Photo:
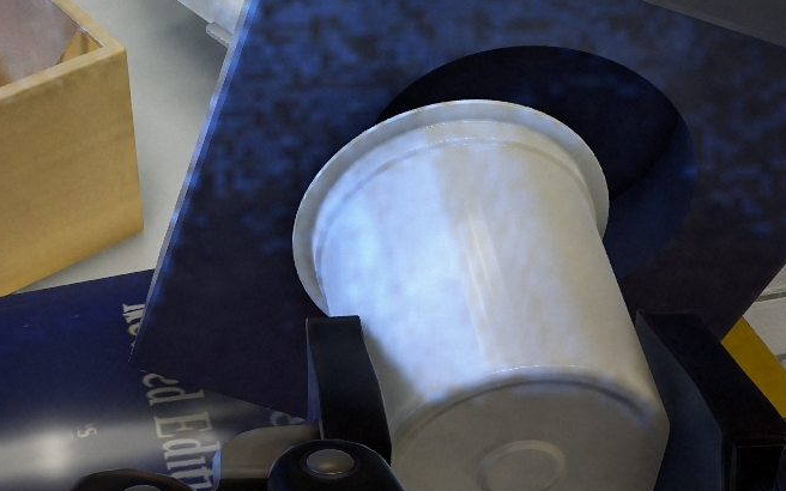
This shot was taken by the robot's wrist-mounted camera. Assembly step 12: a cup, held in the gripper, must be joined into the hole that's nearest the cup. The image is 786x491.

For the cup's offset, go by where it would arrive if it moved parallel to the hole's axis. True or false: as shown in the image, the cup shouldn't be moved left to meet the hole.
True
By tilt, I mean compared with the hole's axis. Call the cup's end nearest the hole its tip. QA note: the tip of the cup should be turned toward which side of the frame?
Right
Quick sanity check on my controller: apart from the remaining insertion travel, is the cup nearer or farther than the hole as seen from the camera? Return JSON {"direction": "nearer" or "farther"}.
{"direction": "farther"}
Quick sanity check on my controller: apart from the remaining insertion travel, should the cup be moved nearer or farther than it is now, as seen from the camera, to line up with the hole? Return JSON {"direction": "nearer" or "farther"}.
{"direction": "nearer"}
